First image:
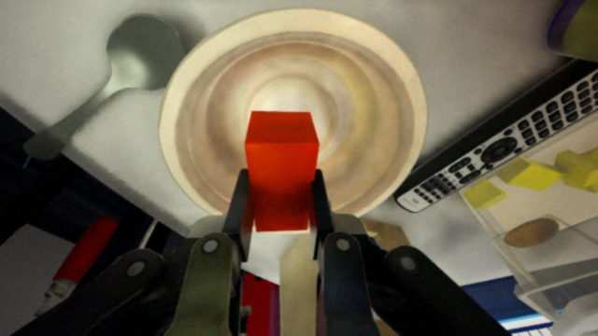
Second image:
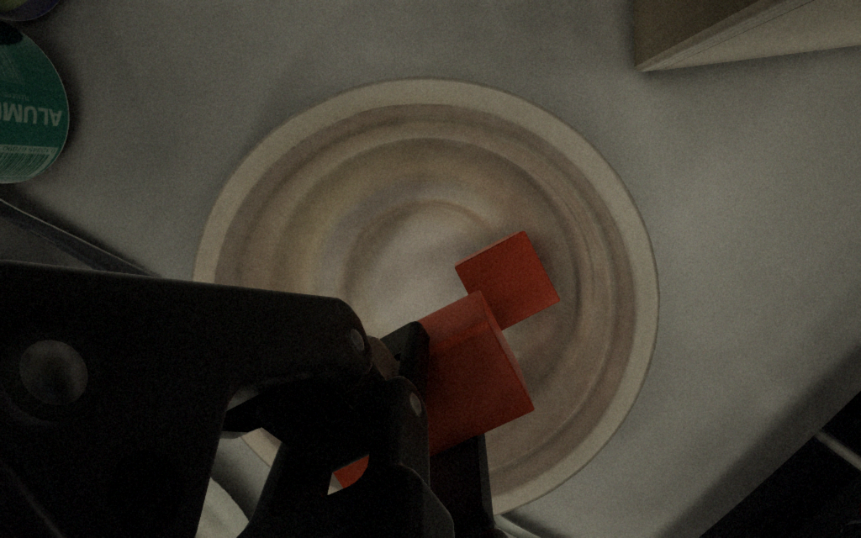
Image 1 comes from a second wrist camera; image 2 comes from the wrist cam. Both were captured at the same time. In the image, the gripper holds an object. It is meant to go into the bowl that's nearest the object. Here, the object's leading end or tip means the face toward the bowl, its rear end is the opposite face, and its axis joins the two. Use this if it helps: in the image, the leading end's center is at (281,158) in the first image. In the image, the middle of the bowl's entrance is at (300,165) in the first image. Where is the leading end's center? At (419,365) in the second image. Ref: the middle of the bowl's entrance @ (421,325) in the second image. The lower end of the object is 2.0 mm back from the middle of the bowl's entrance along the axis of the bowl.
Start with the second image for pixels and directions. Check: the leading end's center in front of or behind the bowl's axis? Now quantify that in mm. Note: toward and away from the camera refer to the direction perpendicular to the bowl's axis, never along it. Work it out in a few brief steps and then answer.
The second image: leading end at (419,365), bowl at (421,325)
The first image: leading end at (281,158), bowl at (300,165)
Let g be the gap along the axis, d the offset away from the second image's camera, and s the offset to the right in the second image
s ≈ 1.2 mm
In the second image it looks 13.5 mm out along the axis: 0.33 g + 0.94 d - 0.01 s = 13.5
In the first image it looks -5.5 mm out along the axis: 0.65 g - 0.55 d + 0.53 s = -5.5
Solving: g = 2.1 mm, d = 13.6 mm
Answer: Behind, 13.6 mm
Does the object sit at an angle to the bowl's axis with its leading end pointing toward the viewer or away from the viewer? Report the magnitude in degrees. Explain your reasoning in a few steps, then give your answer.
If it were straight, the object would be seen about 24° from end-on
It's seen about 25° from end-on
Its rear end leans 25 - 24 = 1° away from the viewer, so its leading end points toward the viewer
Answer: Toward, 1°
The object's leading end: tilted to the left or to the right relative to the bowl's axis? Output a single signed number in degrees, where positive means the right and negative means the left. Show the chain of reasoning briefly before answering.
Leading end at (419,365)
10 mm back along its center line: (417,379)
If it were straight, that would be at (417,379)
The difference has a component of 0.1 px to the left
At about 3.2 px/mm, that's 0.1 / 3.2 = 0.0 mm
Its rear end leans asin(0.0 / 10) = 0° that way
Answer: 0
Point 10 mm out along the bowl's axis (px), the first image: (301,176)
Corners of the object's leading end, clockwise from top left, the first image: (251,110), (310,111), (302,193), (259,194)
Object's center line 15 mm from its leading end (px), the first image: (281,176)
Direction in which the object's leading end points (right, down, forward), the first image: [-0.09, -0.64, 0.77]
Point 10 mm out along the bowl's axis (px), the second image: (419,335)
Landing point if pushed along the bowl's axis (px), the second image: (419,363)
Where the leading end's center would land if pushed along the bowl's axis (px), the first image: (281,156)
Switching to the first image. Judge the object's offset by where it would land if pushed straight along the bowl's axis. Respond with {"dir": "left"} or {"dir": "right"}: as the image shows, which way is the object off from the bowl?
{"dir": "left"}
